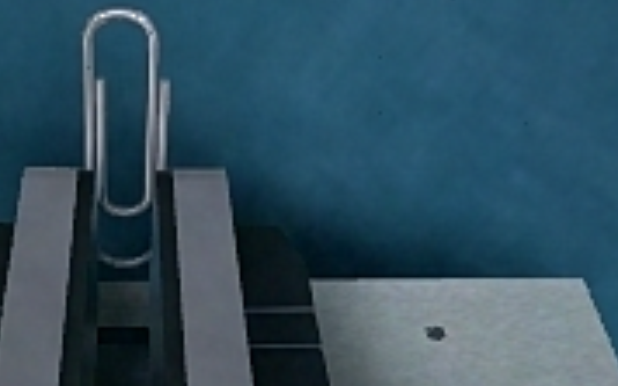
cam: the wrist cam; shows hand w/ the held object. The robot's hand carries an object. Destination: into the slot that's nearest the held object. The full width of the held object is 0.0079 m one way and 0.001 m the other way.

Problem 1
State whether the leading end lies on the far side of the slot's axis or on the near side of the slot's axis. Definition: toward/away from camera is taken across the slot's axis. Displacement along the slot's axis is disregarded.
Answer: Far side

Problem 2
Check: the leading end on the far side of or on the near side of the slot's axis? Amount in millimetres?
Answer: Far side, 1.6 mm

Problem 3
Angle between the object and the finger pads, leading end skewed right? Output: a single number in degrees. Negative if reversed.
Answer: 0

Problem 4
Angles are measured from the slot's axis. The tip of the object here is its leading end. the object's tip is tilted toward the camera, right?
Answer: yes
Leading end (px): (124, 266)
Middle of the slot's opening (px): (109, 335)
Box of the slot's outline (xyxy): [66, 326, 151, 344]
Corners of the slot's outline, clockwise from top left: (67, 326), (150, 326), (151, 343), (66, 344)
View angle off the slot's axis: 39°
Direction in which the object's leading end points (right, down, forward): [-0.03, 0.77, 0.64]

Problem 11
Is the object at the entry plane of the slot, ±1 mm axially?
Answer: No
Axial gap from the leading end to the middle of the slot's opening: 9.5 mm
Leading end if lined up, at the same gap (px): (108, 277)
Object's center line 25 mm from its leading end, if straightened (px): (125, 68)
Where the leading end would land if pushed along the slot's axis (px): (124, 323)
